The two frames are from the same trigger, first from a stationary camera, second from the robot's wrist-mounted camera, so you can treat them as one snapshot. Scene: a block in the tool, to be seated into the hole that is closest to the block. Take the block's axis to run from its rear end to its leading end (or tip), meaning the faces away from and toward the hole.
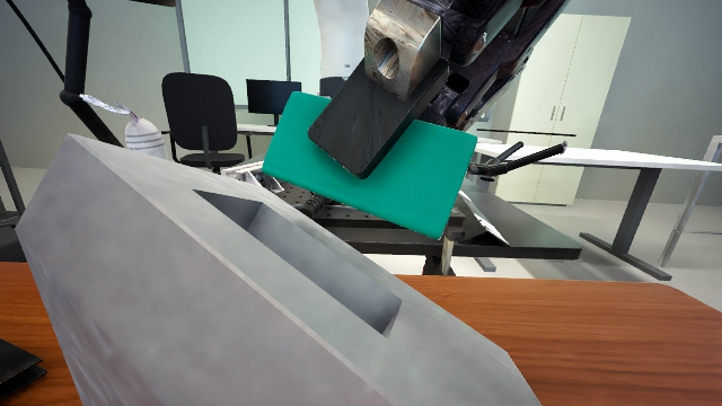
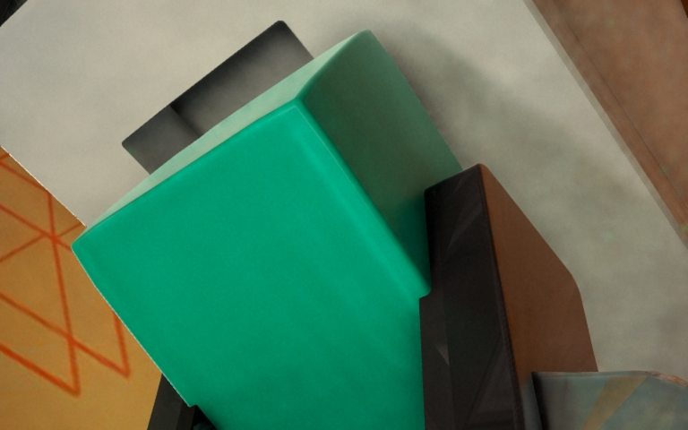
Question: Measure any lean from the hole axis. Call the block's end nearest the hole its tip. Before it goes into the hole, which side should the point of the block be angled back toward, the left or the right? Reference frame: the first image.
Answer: It should be angled back toward the left.

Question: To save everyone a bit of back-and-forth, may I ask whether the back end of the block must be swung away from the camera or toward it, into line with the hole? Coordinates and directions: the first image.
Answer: Toward

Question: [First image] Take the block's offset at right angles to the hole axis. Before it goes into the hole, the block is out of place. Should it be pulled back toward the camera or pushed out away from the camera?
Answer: Pulled back

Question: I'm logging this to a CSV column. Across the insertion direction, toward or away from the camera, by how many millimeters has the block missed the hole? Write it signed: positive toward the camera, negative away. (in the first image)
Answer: -12

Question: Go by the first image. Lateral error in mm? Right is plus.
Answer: 6 mm

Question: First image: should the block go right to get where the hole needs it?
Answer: no

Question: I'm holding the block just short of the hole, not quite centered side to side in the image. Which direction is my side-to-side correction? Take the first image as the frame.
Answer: Leftward.
